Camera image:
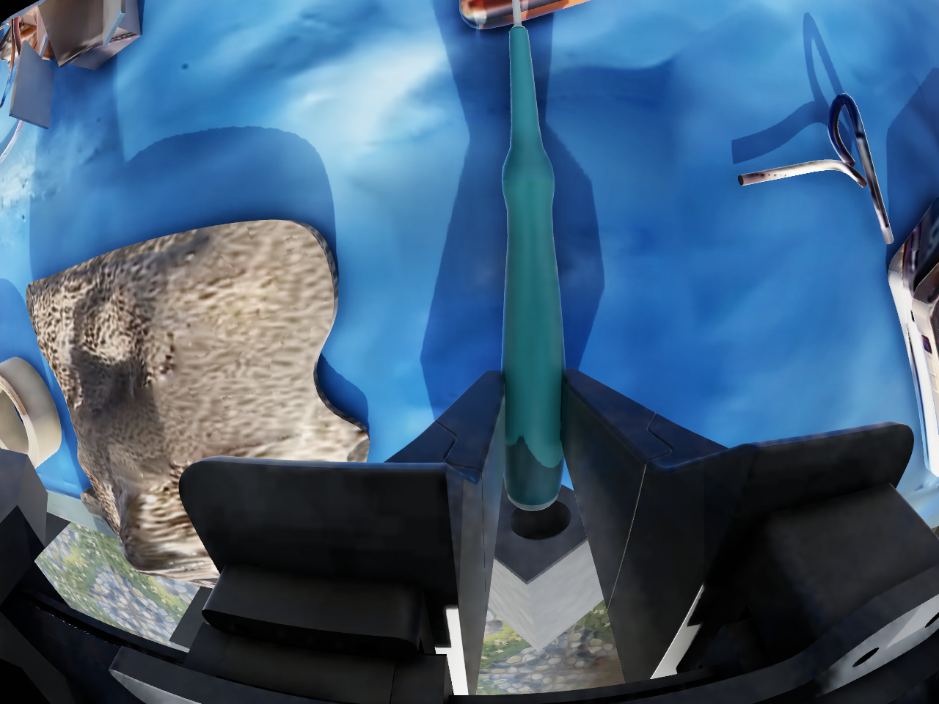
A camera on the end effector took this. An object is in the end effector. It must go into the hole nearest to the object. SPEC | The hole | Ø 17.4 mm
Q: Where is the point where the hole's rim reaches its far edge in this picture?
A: (537, 499)
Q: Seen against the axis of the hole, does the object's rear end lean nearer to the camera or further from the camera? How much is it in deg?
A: nearer, 1 degree
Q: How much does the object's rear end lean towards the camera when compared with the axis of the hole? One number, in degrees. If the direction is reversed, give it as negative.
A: +1
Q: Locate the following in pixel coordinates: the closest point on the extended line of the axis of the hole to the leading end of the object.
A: (537, 498)
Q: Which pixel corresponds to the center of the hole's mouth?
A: (540, 518)
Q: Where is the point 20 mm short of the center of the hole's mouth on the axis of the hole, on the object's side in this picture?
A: (532, 460)
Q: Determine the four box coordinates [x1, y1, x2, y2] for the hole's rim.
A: [509, 498, 571, 539]
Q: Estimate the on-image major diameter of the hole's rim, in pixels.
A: 62 px
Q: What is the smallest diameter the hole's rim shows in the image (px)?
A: 40 px
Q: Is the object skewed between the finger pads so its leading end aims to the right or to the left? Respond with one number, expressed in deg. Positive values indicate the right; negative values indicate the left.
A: +1
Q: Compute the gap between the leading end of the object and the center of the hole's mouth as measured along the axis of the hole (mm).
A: 7 mm
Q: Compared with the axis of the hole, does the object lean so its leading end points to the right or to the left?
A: left
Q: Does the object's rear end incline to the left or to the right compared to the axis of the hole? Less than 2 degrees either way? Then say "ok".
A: right
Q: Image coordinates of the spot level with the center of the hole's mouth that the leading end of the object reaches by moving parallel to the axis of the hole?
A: (535, 519)
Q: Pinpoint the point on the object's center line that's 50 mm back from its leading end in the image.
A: (532, 320)
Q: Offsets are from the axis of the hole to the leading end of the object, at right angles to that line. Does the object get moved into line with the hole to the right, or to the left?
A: right
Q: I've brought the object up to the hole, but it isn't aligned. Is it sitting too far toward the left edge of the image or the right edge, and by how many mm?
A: The left edge, 1 mm
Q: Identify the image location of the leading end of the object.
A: (532, 498)
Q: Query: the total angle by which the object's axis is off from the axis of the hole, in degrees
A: 7 degrees
